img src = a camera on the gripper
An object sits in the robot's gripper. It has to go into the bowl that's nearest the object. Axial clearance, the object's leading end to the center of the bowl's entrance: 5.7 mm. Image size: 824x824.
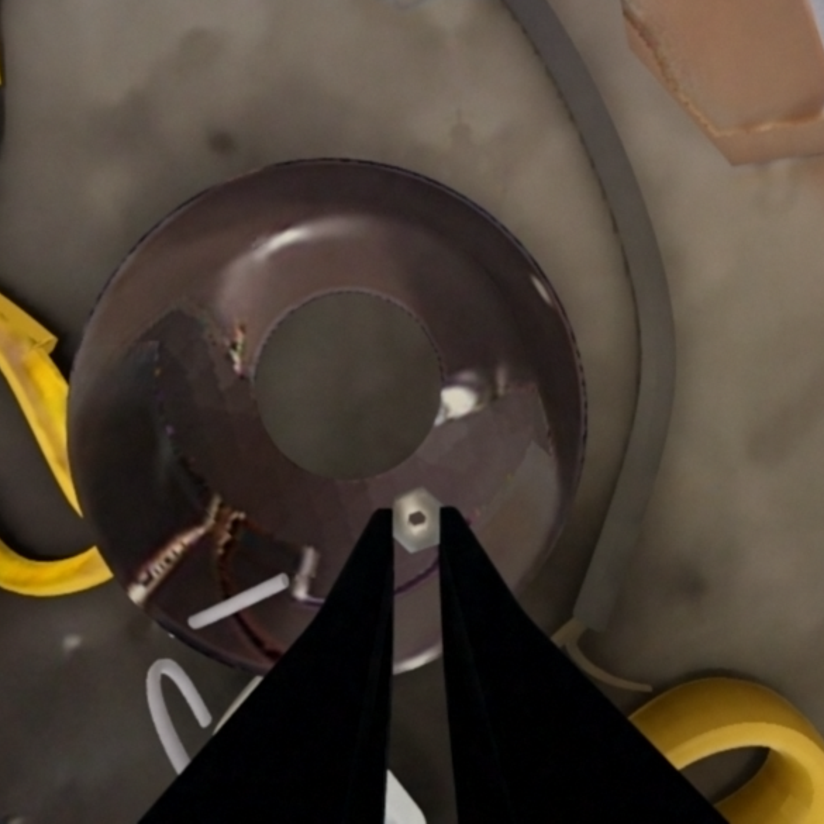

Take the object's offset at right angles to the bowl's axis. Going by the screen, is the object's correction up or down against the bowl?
The correction is up on the screen.
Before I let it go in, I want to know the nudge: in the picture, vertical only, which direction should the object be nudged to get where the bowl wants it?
Up
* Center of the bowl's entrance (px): (329, 414)
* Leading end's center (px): (416, 514)
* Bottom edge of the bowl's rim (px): (327, 681)
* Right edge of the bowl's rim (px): (584, 413)
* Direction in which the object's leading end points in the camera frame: [-0.02, 0.12, 0.99]
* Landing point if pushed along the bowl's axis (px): (415, 504)
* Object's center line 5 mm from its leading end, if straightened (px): (417, 524)
